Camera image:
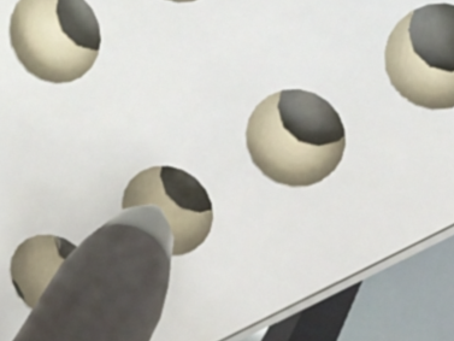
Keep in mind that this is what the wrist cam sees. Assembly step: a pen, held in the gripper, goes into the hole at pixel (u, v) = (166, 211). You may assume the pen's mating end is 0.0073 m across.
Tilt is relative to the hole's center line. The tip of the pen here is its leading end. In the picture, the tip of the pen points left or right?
left
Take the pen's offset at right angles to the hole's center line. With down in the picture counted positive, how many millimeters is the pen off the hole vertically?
-8 mm
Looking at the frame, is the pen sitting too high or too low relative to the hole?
Too high
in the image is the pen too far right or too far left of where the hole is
too far right
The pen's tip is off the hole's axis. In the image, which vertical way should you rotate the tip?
Down
